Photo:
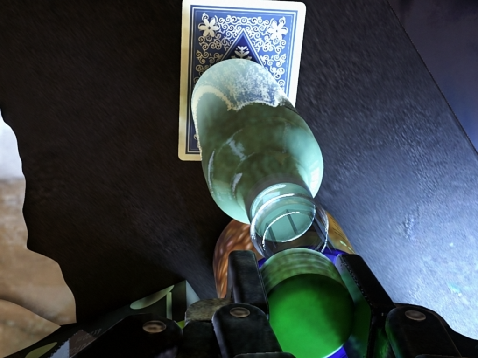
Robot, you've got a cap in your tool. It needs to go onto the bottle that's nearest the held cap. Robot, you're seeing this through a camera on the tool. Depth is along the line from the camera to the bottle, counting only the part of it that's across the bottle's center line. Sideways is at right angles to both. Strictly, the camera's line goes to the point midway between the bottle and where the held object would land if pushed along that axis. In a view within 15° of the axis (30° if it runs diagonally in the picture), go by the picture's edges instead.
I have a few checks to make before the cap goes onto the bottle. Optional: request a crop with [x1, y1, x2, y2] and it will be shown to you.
[220, 180, 390, 350]
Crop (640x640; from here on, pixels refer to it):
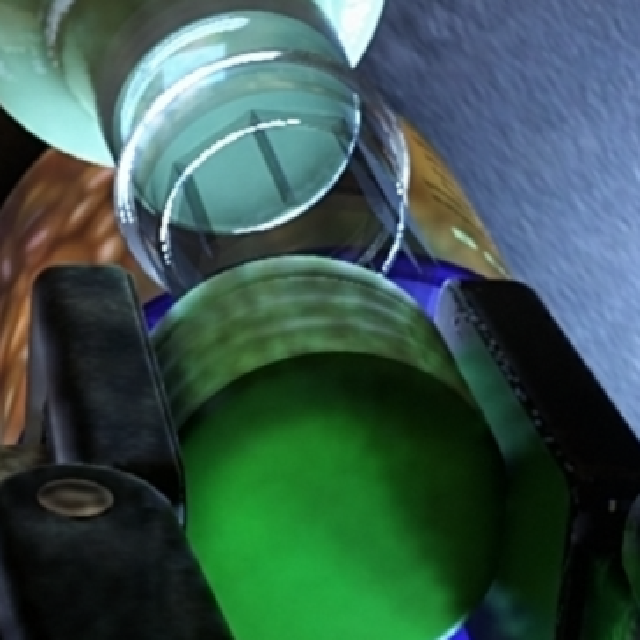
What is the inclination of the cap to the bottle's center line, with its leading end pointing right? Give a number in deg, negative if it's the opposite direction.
0
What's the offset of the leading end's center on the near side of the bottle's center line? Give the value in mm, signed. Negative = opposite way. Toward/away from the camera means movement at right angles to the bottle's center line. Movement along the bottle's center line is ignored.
-3.0
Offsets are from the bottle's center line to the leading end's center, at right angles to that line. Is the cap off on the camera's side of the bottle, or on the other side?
the other side
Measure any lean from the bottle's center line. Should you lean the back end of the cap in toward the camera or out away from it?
away
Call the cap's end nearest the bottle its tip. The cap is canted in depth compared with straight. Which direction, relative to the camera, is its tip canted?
Away from the camera
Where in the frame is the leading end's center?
[290, 412]
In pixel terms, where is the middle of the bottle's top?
[311, 300]
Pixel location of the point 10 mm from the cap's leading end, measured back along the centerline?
[311, 473]
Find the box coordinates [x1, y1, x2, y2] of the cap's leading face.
[121, 254, 458, 565]
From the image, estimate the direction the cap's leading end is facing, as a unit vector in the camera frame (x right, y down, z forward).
[-0.05, -0.25, 0.97]
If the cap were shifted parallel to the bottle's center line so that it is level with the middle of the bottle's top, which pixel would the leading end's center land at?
[267, 350]
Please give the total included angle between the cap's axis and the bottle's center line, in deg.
12
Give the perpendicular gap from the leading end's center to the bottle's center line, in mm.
5.6
